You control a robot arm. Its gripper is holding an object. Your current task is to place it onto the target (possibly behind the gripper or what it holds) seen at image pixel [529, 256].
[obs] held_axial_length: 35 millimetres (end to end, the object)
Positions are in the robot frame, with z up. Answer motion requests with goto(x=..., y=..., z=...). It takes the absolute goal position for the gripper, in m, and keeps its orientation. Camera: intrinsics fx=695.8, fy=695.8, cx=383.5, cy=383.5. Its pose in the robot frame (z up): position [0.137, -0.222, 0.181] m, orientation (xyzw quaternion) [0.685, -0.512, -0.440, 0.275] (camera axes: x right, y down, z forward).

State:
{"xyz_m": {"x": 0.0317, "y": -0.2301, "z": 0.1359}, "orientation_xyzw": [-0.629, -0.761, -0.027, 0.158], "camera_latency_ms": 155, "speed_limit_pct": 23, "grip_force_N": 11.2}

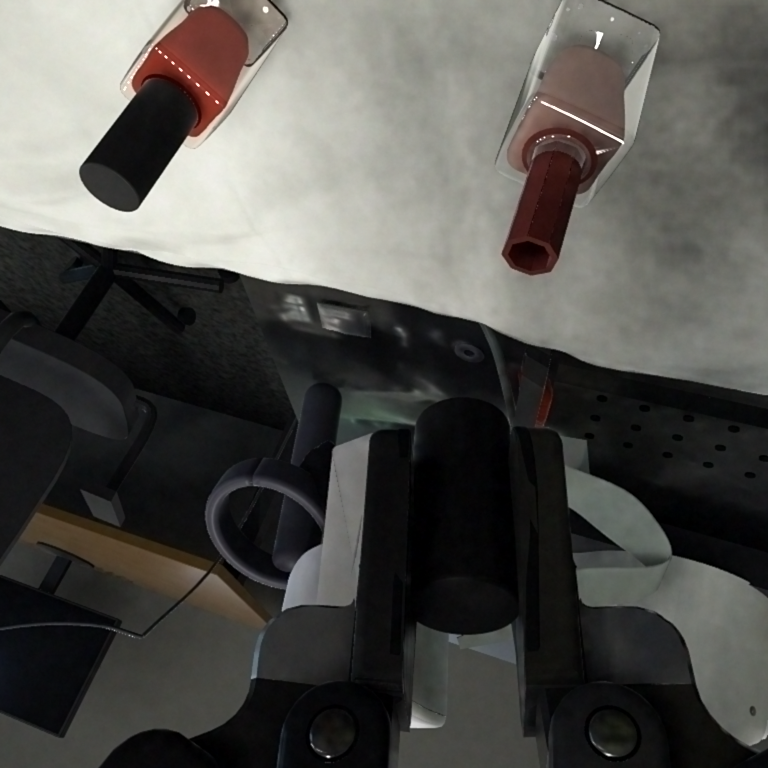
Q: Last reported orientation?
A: [-0.629, -0.761, -0.027, 0.158]
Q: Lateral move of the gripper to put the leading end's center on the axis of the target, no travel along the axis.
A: goto(x=0.0226, y=-0.2333, z=0.1359)
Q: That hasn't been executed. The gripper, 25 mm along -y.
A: goto(x=0.0317, y=-0.2551, z=0.1359)
